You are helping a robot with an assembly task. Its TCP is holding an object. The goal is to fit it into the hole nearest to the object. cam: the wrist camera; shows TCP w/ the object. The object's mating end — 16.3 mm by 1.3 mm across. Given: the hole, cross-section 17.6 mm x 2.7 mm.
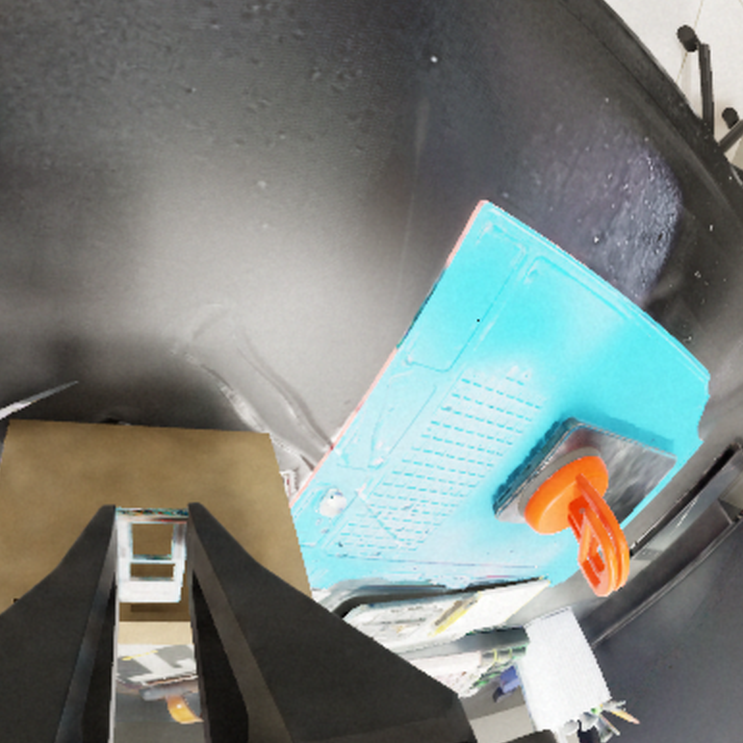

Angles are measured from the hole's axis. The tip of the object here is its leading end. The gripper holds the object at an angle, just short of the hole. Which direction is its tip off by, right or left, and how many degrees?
Right, 4 degrees
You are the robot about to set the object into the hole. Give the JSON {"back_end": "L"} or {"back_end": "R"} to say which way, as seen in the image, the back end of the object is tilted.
{"back_end": "L"}
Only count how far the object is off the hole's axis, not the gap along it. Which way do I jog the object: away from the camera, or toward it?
away
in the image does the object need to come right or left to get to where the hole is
right
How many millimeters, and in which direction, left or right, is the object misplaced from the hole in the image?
3.8 mm, left
